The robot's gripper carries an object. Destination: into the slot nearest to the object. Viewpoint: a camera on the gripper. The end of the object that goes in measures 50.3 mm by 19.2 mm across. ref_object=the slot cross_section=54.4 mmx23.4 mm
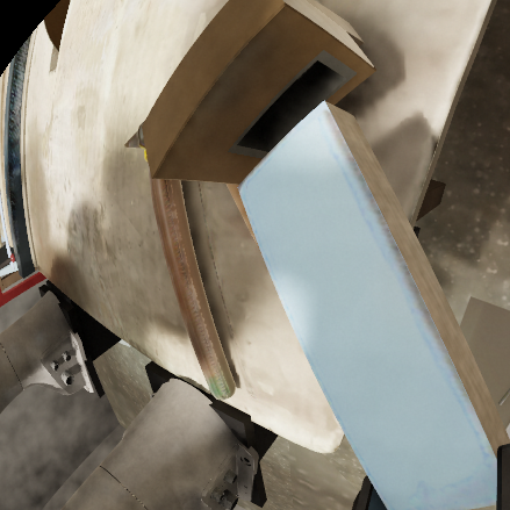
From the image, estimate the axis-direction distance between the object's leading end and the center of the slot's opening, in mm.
32.4 mm
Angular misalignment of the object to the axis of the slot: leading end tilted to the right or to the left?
Right
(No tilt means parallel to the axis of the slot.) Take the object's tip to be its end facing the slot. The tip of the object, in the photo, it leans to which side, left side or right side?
right
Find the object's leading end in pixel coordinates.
(293, 150)
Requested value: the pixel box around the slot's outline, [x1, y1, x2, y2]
[236, 60, 348, 152]
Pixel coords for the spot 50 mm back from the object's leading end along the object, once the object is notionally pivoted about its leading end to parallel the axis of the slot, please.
(347, 256)
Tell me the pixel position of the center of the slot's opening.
(290, 110)
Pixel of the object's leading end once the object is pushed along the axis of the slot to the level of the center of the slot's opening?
(268, 100)
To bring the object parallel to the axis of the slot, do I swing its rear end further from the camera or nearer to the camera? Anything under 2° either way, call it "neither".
neither
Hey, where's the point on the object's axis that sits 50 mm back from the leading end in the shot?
(341, 259)
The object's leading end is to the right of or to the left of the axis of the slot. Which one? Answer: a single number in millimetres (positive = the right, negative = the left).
-6.7
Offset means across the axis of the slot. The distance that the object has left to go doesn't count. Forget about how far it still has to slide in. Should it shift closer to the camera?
No
